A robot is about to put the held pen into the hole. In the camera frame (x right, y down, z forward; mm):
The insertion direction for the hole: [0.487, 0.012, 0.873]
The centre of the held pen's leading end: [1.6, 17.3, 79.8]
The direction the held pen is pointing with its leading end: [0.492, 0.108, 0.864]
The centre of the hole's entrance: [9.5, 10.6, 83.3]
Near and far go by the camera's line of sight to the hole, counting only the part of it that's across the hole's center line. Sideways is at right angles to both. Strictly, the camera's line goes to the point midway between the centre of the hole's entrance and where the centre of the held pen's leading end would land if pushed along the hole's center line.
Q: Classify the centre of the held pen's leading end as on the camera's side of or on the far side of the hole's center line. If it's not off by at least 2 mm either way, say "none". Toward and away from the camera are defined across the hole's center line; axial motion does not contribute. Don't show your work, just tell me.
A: Far side
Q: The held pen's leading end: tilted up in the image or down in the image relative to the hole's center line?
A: Down
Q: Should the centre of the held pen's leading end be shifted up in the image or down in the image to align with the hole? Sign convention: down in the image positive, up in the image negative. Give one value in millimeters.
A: -4.5
